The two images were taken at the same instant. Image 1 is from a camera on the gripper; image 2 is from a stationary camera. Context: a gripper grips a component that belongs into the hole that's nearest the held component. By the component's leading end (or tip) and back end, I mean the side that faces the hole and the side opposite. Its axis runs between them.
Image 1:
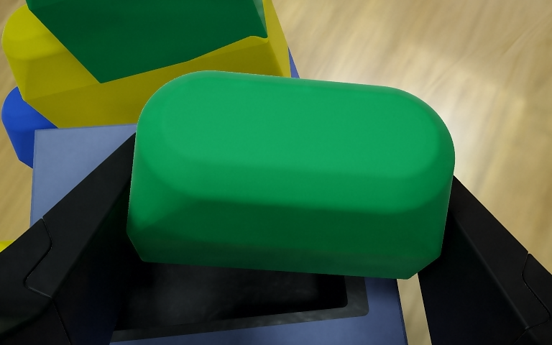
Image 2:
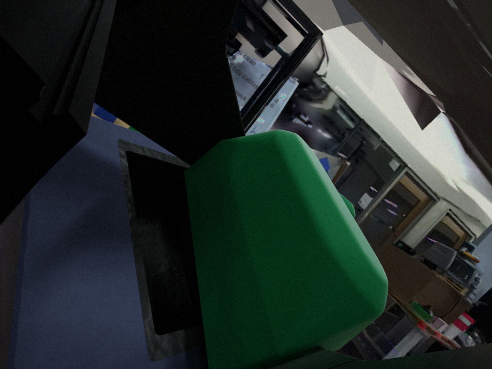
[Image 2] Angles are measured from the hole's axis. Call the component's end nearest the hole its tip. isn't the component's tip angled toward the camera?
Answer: yes

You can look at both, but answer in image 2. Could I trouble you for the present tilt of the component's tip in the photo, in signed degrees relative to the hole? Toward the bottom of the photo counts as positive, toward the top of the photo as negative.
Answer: -5°

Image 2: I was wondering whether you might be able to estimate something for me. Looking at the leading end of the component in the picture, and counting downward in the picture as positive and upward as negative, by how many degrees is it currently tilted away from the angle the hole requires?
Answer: -5°

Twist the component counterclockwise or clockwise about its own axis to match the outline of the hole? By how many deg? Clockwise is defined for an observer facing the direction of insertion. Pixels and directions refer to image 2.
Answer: Counterclockwise, 9°
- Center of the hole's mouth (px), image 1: (215, 254)
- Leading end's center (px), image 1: (280, 208)
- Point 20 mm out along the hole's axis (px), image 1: (211, 239)
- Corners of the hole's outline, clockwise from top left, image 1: (86, 203), (331, 184), (348, 306), (84, 334)
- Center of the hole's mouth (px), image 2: (180, 227)
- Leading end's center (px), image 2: (229, 259)
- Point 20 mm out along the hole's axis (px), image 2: (215, 194)
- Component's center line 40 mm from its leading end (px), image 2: (335, 195)
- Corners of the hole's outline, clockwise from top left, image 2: (125, 149), (194, 170), (242, 313), (155, 336)
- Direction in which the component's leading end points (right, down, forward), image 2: [-0.75, 0.55, 0.37]
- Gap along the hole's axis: 9.1 mm
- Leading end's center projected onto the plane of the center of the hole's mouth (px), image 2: (212, 271)
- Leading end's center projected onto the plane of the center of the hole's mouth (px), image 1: (277, 216)
